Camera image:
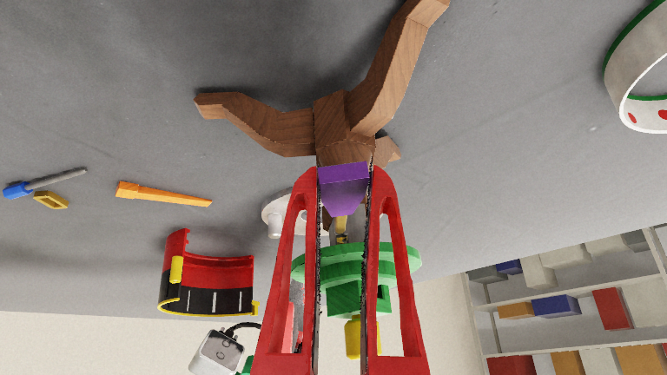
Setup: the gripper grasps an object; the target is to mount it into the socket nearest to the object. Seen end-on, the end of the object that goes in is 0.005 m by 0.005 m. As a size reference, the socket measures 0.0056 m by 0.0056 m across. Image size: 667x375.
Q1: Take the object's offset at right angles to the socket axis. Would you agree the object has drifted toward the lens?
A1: No
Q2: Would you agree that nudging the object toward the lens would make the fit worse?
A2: No
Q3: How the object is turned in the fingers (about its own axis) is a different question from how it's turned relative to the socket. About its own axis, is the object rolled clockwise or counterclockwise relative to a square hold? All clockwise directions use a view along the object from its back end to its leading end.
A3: counterclockwise
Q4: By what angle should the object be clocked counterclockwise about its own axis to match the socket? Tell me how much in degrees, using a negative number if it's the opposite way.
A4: -5.2
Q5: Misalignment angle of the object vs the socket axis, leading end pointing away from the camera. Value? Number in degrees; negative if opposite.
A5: 6.1
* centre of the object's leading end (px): (339, 229)
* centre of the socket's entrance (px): (342, 239)
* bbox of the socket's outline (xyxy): [336, 234, 348, 245]
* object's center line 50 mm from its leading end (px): (341, 196)
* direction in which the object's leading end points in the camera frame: [0.00, 0.34, 0.94]
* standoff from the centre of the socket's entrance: 10 mm
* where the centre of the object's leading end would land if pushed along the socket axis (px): (339, 236)
